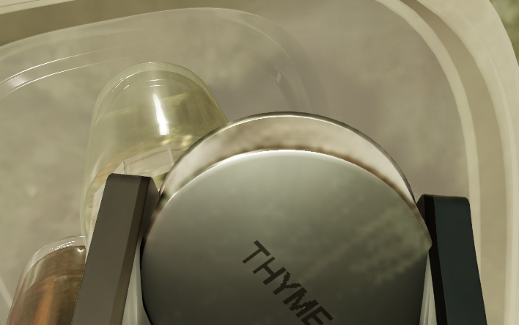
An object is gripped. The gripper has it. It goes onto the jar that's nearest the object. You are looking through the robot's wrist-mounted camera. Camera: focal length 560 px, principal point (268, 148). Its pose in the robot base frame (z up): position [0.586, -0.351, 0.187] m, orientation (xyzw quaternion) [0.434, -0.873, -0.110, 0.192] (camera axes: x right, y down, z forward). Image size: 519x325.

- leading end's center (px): (284, 237)
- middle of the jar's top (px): (182, 247)
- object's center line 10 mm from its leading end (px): (285, 270)
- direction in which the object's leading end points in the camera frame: [0.02, -0.35, 0.94]
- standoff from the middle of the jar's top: 20.7 mm
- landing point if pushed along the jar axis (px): (257, 186)
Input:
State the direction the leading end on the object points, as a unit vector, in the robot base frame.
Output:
[-0.16, -0.20, -0.97]
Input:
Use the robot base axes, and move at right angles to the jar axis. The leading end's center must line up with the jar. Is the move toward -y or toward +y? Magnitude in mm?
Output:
19.9 mm +y
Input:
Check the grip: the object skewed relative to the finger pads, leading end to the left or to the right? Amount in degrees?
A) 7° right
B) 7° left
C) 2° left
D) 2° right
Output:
C
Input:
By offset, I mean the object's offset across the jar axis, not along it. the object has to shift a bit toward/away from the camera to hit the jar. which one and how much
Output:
away, 7.7 mm
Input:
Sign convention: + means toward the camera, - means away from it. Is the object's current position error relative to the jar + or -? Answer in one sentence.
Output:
The error is +.
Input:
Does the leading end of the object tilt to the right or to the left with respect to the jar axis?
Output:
right
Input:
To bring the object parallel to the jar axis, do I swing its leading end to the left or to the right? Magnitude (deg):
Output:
14° left
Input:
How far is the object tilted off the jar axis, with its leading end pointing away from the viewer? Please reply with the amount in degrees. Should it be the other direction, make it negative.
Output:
+5
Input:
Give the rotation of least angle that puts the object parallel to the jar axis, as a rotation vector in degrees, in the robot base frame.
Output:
[12, -9, 0]
